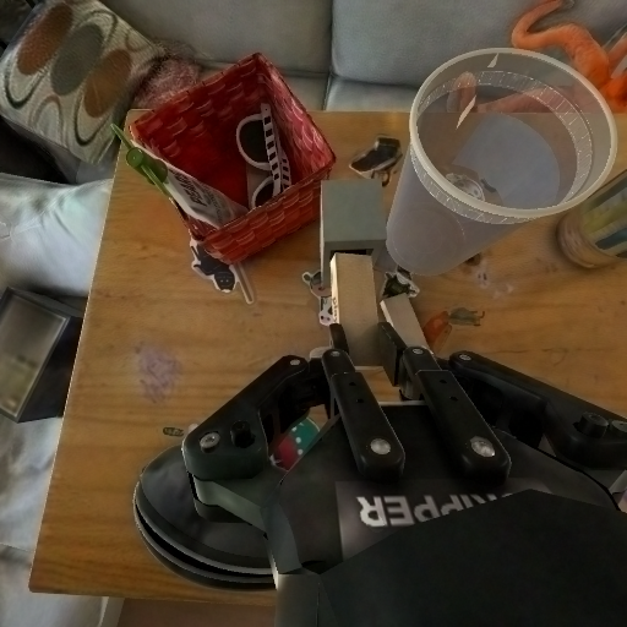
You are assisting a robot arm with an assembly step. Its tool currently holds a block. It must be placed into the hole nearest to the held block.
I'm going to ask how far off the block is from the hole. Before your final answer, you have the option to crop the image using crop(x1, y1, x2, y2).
crop(240, 200, 470, 430)
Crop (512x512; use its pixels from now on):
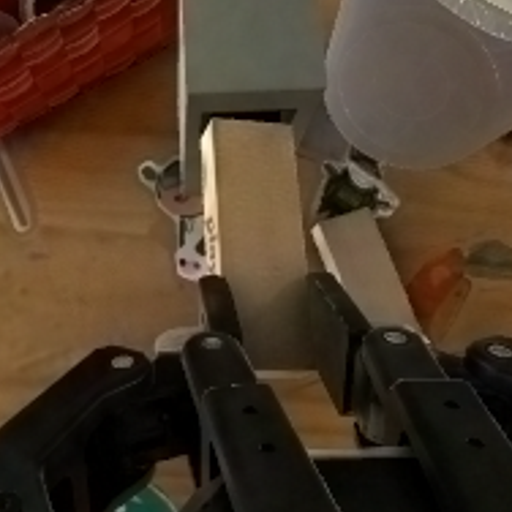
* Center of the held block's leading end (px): [245, 132]
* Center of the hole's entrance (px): [246, 121]
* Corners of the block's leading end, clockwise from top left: [211, 116], [292, 123], [276, 146], [200, 140]
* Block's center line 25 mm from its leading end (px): [251, 206]
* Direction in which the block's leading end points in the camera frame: [-0.02, -0.94, 0.34]
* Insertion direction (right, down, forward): [-0.04, -0.98, 0.21]
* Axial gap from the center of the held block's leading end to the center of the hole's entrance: 10.2 mm
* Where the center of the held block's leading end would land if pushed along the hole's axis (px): [243, 101]
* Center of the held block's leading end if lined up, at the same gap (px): [248, 150]
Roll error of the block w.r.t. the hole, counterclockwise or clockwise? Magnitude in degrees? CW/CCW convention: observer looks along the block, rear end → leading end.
12° clockwise
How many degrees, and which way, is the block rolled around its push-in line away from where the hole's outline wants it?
12° clockwise.
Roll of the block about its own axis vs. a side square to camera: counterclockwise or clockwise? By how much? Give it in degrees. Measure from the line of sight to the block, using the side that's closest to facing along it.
20° clockwise
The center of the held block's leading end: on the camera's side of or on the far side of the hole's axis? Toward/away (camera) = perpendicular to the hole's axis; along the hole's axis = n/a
Camera's side
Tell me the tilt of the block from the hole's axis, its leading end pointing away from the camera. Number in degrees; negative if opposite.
8
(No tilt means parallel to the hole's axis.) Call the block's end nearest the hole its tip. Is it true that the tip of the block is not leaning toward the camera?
Yes
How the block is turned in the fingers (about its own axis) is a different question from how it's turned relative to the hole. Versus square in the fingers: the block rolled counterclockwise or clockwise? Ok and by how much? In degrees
10° clockwise
